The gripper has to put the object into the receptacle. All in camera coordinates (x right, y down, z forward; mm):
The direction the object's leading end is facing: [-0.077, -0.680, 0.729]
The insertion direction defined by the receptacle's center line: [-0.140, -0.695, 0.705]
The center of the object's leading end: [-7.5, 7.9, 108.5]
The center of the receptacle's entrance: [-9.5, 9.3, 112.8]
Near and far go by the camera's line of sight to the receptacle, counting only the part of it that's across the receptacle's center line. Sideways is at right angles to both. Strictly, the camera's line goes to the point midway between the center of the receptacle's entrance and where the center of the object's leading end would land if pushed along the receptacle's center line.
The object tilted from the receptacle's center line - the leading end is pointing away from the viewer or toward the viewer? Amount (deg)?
Away, 2°
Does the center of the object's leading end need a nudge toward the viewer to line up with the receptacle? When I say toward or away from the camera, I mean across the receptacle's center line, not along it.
No
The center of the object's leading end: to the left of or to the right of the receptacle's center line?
Right
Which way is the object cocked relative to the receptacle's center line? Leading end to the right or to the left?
Right
